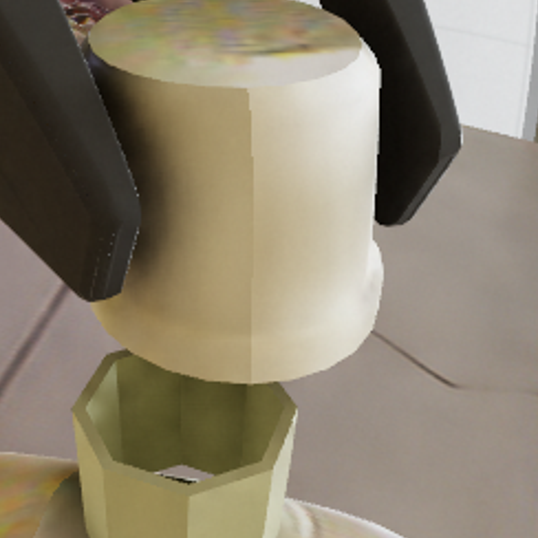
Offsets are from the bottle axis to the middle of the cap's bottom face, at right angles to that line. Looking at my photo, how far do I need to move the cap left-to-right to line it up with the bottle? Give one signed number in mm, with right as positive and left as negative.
-4.9 mm
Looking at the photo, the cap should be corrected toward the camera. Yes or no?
Yes
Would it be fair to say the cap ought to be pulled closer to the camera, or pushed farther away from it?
pulled
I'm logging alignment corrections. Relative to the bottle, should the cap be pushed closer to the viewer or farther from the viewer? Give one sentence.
It should be pushed closer to the viewer.
